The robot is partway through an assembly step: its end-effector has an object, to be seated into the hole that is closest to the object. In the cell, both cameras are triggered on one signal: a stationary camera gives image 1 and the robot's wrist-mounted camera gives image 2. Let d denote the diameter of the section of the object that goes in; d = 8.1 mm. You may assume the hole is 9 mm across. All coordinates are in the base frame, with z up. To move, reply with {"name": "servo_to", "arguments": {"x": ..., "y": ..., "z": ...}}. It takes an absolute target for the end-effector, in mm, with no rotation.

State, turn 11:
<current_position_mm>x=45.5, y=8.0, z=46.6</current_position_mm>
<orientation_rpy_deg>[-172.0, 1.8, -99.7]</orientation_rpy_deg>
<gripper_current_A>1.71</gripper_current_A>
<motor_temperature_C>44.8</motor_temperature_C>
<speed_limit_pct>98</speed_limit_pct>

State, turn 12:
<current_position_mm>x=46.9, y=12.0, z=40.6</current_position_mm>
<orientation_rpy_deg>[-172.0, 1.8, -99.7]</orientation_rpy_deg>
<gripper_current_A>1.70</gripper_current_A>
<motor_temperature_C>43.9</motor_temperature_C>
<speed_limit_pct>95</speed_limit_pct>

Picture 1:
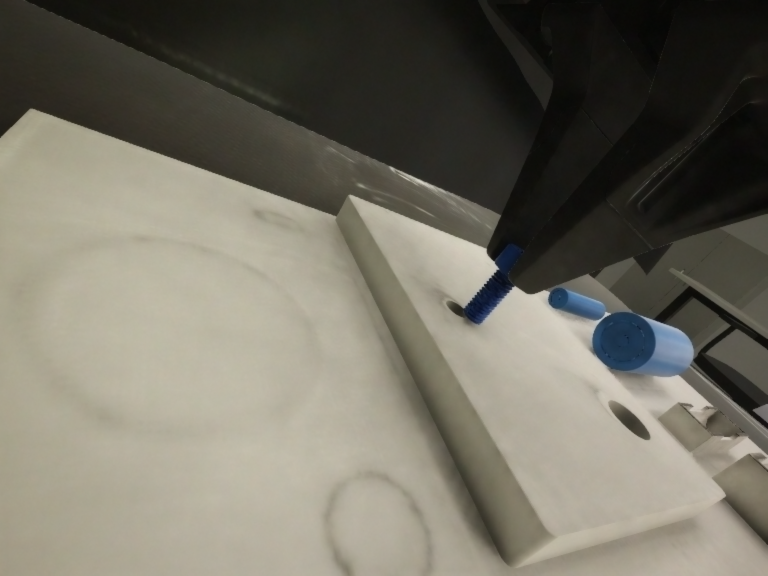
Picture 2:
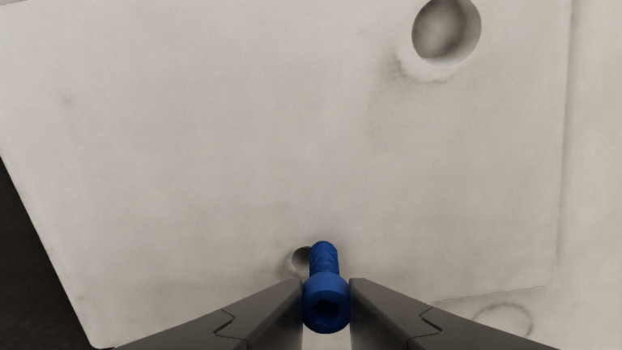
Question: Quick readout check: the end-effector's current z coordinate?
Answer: 40.6

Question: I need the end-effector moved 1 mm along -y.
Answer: {"name": "servo_to", "arguments": {"x": 46.9, "y": 11.0, "z": 40.6}}
